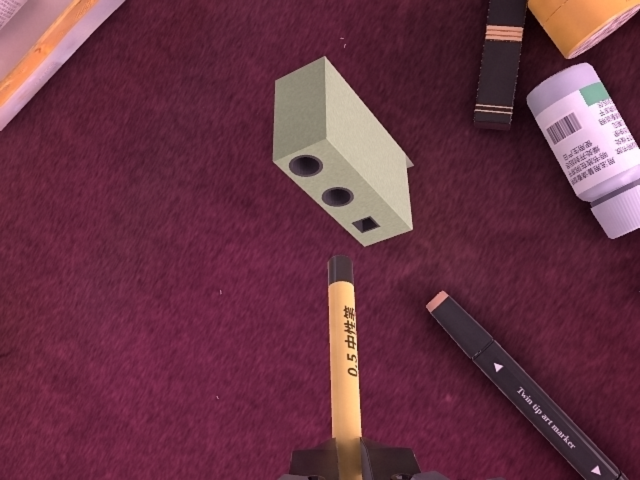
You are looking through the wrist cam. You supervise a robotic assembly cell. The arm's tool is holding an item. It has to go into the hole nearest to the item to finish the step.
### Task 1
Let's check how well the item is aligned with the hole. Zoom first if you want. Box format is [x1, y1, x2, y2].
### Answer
[220, 130, 420, 330]
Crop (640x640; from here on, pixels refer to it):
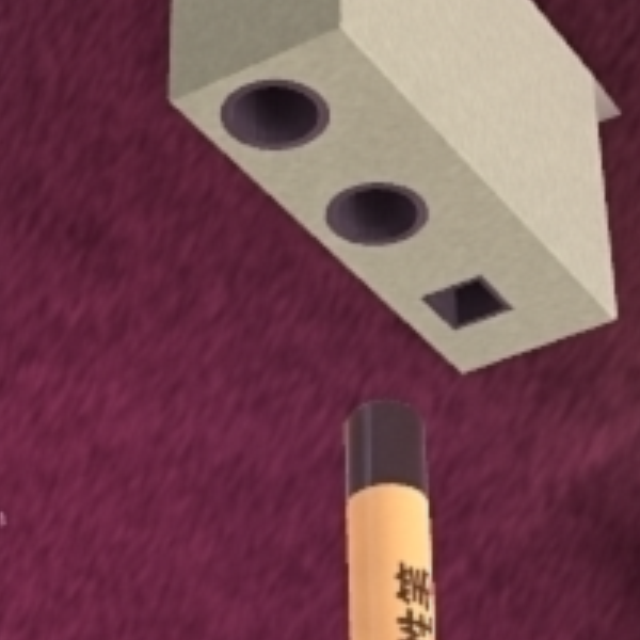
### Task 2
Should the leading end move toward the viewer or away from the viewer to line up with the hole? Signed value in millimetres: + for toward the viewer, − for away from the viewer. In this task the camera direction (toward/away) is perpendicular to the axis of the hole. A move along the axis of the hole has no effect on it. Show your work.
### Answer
Leading end at (384, 417), hole at (376, 214)
Gap along the axis ≈ 32.8 mm
Pushed straight in, it lands at (377, 194)
Its miss has a component of 20.2 px toward the viewer
Scale that way ≈ 4.93 px/mm
Offset = 20.2 / 4.93 = 4.1 mm
So: -4.1
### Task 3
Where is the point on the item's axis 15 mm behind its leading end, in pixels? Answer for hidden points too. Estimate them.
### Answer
(388, 529)
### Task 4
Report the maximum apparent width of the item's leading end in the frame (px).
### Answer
78
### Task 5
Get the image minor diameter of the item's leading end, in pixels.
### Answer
43
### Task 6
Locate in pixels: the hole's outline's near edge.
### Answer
(375, 188)
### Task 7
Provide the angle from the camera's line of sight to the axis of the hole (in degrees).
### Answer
52
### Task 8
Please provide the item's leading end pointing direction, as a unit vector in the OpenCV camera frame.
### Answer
[-0.02, -0.81, 0.58]
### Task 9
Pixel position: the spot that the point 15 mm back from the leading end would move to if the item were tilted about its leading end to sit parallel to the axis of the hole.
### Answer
(387, 530)
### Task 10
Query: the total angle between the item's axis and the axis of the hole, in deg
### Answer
2
